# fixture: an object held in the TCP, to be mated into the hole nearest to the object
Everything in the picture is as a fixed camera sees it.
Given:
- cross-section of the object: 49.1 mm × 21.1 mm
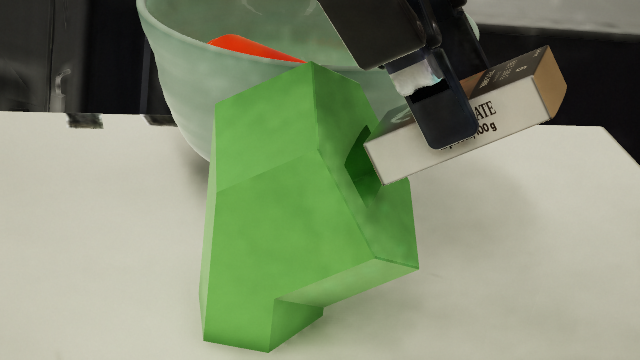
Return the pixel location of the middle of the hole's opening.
(367, 166)

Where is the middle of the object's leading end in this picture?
(385, 148)

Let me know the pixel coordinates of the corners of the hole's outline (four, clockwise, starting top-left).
(365, 122), (389, 168), (368, 211), (342, 163)

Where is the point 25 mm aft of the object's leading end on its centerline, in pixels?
(440, 126)

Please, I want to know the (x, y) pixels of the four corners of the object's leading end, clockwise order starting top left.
(387, 110), (407, 153), (383, 189), (361, 143)

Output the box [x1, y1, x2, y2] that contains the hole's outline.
[342, 122, 389, 211]

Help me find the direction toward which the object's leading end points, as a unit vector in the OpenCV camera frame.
[-0.87, 0.35, 0.34]

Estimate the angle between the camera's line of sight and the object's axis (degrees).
72

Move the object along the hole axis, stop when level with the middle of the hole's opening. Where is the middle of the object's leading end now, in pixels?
(359, 160)

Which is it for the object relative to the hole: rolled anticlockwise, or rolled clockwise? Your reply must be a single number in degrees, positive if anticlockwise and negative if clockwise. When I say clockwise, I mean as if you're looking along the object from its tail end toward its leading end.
-3

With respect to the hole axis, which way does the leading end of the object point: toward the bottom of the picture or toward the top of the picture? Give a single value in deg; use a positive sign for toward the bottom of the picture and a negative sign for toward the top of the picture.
-1

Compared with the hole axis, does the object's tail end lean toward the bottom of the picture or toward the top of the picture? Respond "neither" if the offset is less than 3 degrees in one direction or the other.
neither

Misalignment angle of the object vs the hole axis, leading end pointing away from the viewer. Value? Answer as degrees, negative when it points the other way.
0

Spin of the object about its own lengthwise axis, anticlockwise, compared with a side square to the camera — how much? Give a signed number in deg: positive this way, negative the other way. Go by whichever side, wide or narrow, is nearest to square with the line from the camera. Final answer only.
11

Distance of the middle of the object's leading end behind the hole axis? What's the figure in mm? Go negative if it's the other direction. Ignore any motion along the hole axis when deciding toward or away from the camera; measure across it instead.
-6.8

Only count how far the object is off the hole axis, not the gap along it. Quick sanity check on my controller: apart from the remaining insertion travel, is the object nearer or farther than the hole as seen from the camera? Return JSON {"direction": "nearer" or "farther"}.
{"direction": "nearer"}

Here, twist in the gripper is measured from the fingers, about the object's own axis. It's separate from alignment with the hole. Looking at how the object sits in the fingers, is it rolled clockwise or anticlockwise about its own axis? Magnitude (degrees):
2 degrees clockwise
